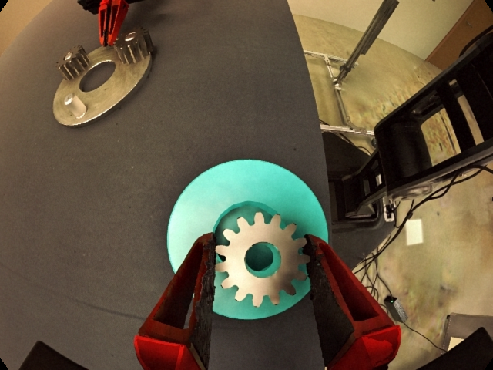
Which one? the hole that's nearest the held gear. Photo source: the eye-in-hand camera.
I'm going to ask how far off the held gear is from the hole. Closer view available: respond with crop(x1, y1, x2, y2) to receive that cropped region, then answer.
crop(180, 180, 350, 350)
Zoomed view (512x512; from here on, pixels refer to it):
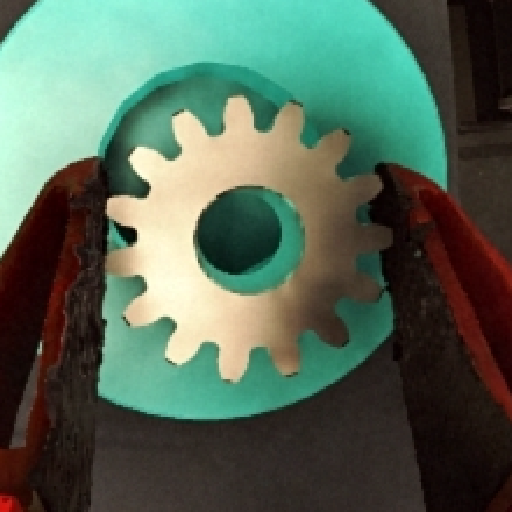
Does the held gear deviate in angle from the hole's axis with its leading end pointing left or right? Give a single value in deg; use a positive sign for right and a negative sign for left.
4.6
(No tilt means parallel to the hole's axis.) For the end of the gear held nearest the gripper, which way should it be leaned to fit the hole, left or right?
right
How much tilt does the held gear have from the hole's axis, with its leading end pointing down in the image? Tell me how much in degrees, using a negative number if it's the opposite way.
1.3
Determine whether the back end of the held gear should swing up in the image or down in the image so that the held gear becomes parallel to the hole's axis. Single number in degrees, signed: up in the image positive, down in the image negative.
-1.3
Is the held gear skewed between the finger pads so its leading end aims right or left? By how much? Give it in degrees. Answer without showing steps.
right, 0.1°
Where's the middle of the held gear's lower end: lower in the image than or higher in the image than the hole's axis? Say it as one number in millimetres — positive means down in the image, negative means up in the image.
10.9
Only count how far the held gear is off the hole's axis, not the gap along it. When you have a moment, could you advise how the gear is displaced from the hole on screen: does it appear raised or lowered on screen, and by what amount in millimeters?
Lowered, 10.9 mm
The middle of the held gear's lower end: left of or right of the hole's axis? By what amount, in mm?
right, 4.3 mm
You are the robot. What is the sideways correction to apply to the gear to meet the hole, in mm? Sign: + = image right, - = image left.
-4.3 mm
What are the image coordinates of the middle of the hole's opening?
(212, 175)
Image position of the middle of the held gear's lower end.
(239, 233)
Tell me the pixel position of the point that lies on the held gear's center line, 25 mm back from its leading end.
(249, 240)
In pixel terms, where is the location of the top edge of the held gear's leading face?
(238, 118)
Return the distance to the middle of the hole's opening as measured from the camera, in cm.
12.0 cm
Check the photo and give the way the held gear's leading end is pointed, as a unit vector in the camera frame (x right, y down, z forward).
[0.00, 0.31, 0.95]
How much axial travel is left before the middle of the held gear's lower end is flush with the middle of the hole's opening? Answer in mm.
Hard to tell from nearly end-on: about 3 to 16 mm. A look from the side would settle it.
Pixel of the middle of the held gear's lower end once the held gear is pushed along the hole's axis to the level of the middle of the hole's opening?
(235, 232)
